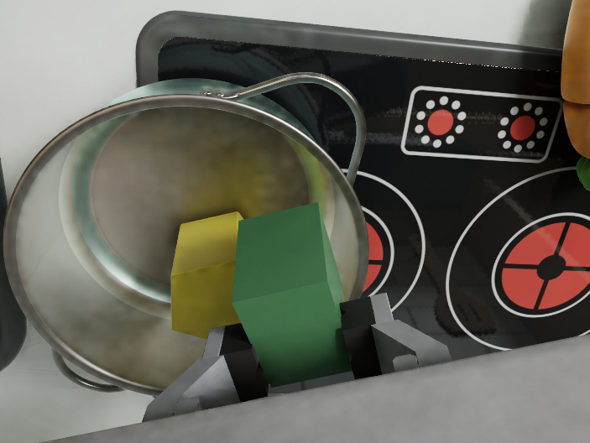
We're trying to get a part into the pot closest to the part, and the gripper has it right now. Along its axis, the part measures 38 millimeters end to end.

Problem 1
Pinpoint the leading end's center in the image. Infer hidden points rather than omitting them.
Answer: (293, 255)
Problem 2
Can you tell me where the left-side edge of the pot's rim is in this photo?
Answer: (16, 275)
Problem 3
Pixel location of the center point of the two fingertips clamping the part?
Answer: (303, 326)
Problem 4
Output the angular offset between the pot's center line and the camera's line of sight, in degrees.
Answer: 33
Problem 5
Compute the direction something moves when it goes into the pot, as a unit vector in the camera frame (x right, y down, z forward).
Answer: [-0.13, -0.48, 0.87]
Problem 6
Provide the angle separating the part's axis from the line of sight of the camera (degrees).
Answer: 39
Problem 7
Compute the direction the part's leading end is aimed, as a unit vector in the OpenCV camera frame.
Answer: [-0.07, -0.60, 0.80]
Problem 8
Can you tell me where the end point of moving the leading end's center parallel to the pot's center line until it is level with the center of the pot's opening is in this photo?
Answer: (292, 248)
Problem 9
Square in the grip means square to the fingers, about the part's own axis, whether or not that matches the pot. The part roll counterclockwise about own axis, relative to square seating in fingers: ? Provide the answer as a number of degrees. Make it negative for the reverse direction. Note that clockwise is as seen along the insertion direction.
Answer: 1
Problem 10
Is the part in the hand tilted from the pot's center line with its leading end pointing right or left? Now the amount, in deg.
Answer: 3 degrees right
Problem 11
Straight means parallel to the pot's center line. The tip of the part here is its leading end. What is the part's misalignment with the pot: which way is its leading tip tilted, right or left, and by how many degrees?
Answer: Right, 3 degrees
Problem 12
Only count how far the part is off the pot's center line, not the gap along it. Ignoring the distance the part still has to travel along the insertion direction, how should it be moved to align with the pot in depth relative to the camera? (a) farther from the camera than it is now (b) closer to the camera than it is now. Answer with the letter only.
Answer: a
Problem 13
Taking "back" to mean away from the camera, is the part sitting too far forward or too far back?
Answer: too far forward
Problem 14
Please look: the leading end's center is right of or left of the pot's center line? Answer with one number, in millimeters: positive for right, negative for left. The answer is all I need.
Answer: 32.9
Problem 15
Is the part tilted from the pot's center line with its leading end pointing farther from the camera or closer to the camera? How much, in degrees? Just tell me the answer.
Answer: 8 degrees closer
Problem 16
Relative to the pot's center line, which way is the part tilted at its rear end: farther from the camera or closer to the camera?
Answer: farther
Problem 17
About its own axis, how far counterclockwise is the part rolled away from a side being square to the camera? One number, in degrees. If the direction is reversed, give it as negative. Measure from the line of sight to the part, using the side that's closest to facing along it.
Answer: 13
